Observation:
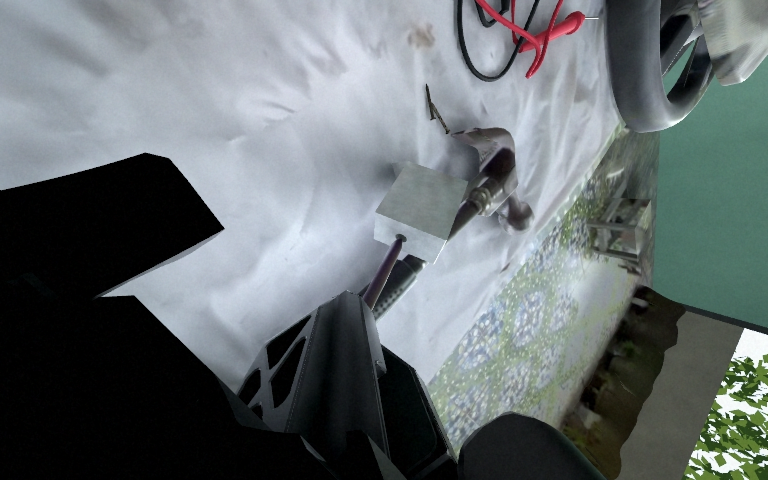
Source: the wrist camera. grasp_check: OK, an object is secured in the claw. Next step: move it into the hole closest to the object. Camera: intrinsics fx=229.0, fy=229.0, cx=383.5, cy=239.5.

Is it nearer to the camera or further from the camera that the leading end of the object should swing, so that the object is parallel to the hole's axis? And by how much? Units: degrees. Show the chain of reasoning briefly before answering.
If it were straight, the object would be seen about 55° from end-on
It's seen about 50° from end-on
Its back end leans 55 - 50 = 5° nearer to the camera, so its leading end points further from the camera
Final answer: 5 degrees nearer
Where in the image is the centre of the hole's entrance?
(401, 238)
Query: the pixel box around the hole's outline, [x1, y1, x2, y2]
[395, 233, 406, 242]
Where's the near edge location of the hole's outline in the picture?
(402, 234)
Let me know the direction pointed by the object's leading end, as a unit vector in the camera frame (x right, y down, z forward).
[0.39, -0.68, 0.62]
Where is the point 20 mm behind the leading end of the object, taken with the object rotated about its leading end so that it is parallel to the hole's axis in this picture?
(384, 269)
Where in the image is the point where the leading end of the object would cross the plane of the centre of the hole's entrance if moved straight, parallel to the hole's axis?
(400, 238)
